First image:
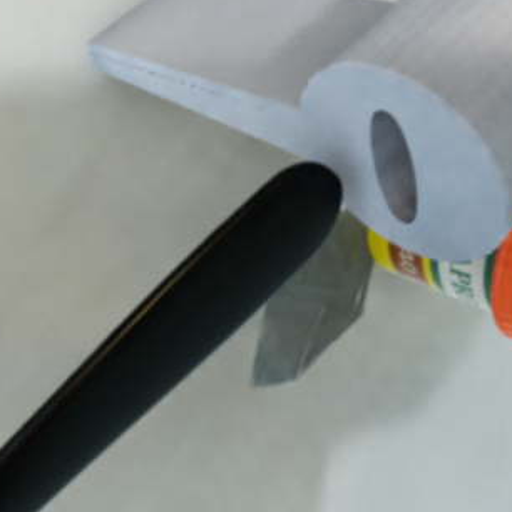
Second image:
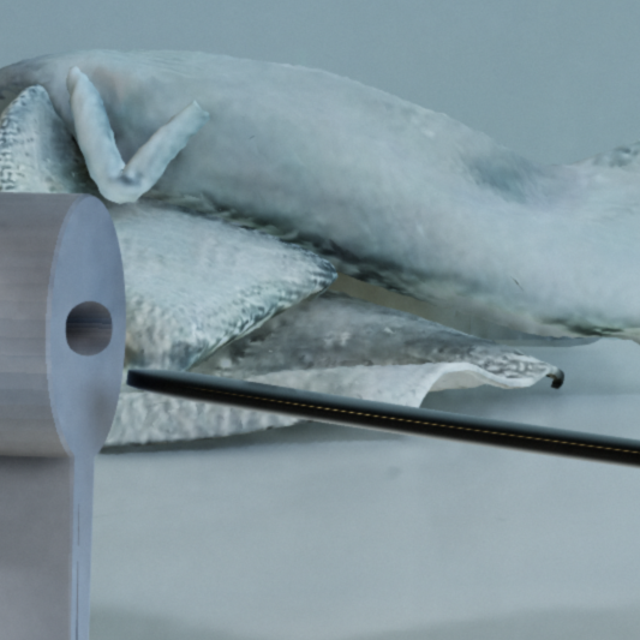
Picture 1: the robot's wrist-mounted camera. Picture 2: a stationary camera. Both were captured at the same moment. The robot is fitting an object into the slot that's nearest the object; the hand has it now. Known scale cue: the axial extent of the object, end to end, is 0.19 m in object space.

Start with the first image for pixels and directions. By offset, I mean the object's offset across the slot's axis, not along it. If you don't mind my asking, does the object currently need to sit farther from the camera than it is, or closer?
closer
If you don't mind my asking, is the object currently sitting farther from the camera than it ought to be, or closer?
farther
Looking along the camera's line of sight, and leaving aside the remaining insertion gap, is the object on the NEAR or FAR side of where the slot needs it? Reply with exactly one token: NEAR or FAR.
FAR
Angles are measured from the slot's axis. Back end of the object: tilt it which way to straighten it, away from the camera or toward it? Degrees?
Toward the camera, 9°
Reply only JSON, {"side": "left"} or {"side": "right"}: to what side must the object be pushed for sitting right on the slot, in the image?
{"side": "right"}
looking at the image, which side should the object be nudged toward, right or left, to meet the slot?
right
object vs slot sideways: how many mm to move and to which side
5.3 mm, right
